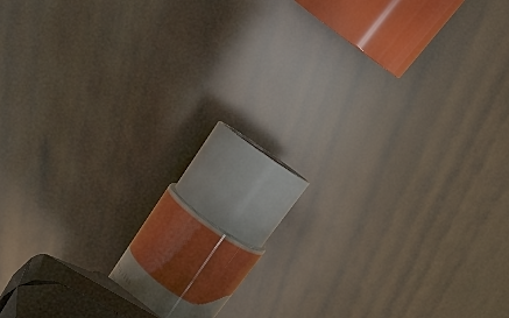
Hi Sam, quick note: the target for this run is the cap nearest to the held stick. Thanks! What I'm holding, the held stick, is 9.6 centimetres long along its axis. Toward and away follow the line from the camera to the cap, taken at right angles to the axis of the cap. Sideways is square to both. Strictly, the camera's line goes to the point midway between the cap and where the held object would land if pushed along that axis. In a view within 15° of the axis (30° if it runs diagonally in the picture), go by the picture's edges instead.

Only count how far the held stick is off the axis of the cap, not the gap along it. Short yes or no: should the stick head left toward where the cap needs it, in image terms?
Yes
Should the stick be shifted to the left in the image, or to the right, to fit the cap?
It should be shifted to the left.
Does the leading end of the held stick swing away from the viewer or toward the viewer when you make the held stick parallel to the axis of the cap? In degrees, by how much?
Toward, 10.2°
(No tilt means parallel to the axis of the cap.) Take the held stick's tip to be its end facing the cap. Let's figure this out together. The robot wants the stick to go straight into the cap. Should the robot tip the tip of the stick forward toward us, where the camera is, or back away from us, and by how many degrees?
Forward toward us, 10.2 degrees.
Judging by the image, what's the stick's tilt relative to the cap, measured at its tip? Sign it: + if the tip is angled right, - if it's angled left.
-2.7°
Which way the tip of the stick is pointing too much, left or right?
It points too much to the left.
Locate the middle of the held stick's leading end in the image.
(264, 151)
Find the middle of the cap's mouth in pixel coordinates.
(344, 37)
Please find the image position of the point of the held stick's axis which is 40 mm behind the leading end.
(164, 290)
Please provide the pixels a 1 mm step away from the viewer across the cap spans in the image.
0.1
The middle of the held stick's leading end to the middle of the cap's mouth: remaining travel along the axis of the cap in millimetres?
26.8 mm
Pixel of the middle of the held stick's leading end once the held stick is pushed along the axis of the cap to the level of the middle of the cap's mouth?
(350, 42)
